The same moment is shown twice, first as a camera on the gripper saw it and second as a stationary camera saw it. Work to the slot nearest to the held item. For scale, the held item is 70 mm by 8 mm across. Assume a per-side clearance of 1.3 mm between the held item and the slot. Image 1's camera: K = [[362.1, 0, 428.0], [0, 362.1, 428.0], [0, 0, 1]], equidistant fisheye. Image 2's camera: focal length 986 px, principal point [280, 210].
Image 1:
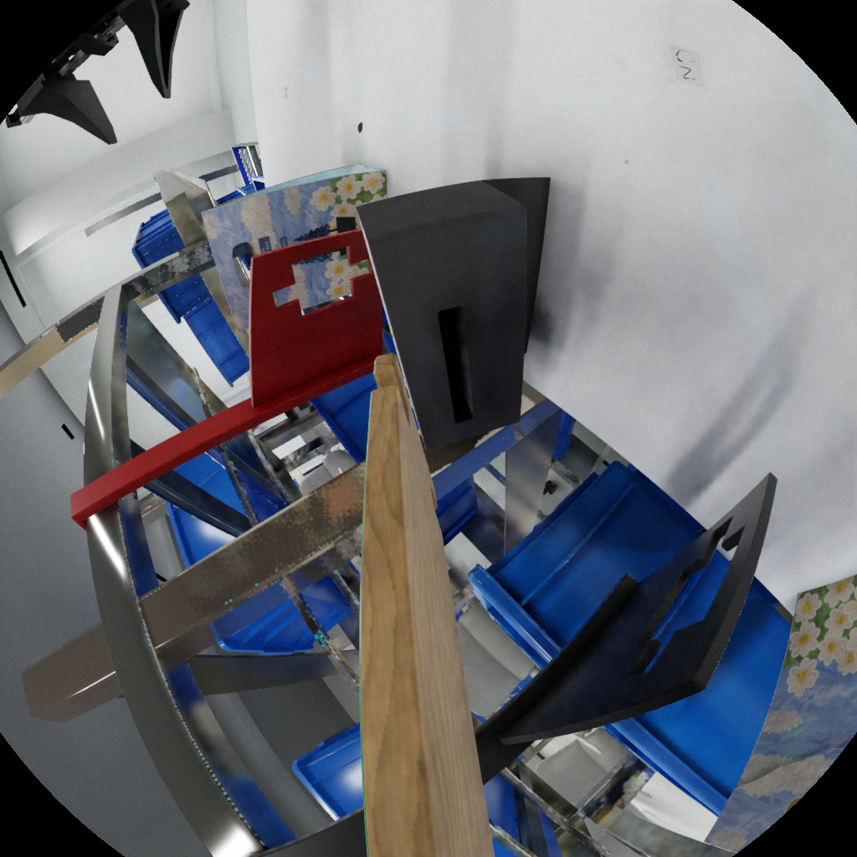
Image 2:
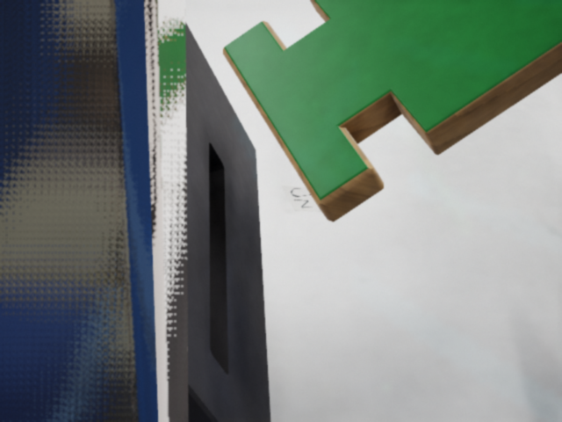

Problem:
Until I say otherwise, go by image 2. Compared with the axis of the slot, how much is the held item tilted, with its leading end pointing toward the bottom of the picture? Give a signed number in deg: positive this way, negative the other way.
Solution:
+16

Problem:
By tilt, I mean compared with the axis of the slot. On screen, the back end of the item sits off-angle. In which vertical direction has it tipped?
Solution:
Up

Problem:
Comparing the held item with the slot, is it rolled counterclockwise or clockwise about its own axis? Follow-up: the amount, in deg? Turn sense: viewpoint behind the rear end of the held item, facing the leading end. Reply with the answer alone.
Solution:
0 degrees

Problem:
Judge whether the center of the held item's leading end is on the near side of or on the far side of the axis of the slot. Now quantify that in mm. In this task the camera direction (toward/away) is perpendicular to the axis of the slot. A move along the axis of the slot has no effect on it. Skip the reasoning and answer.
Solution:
17.7 mm to the near side

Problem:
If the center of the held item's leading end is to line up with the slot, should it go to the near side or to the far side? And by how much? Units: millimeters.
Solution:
17.7 mm to the far side

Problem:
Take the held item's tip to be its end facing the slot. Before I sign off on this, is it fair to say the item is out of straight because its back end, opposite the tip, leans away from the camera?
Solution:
Yes

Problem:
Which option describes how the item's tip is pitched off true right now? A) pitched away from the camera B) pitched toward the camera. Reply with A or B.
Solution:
B
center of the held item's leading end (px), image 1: [408, 431]
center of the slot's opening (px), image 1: [458, 373]
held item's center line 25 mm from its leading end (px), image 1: [411, 471]
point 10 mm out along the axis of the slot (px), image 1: [465, 388]
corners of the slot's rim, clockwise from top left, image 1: [437, 311], [462, 305], [473, 418], [455, 424]
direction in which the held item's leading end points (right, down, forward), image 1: [-0.10, -0.56, 0.82]
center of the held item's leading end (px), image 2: [269, 128]
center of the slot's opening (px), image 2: [218, 248]
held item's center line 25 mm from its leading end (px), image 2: [360, 67]
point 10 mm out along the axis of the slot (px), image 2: [254, 237]
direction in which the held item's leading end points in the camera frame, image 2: [-0.83, 0.55, 0.06]
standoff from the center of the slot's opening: 26.1 mm
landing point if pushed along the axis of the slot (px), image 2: [167, 162]
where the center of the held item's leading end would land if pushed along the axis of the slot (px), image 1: [395, 387]
